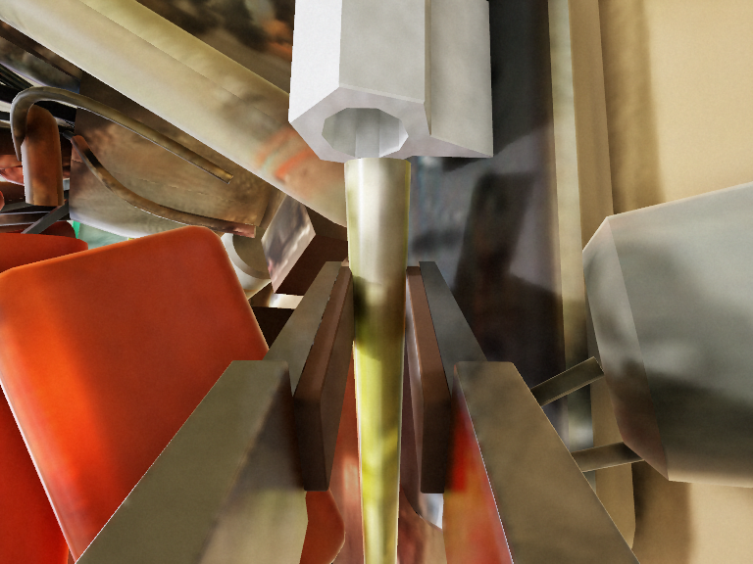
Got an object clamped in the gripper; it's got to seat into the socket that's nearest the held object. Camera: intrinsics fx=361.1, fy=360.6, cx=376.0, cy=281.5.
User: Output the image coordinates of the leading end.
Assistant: (377, 163)
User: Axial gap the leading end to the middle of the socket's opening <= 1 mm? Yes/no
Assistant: no
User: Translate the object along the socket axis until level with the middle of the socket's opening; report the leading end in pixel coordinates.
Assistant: (378, 130)
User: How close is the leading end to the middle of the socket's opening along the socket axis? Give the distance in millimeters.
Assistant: 7.8 mm
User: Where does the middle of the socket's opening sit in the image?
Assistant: (364, 135)
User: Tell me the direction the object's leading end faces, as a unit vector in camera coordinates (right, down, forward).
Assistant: [-0.01, -0.99, -0.17]
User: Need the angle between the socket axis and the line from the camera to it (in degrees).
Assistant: 59
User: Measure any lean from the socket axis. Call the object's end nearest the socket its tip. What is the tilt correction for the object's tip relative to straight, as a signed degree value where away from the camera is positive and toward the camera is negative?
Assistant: +18°
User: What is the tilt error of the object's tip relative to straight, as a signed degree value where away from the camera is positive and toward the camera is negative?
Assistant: -18°
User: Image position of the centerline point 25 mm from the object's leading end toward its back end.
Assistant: (378, 277)
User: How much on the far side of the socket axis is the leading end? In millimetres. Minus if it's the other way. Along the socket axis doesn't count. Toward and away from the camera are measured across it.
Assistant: -2.4
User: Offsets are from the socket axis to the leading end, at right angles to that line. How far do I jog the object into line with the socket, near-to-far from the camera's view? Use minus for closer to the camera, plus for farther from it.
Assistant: +2.4 mm
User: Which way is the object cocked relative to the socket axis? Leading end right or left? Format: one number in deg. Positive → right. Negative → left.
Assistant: -2
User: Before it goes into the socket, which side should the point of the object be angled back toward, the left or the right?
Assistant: It should be angled back toward the right.
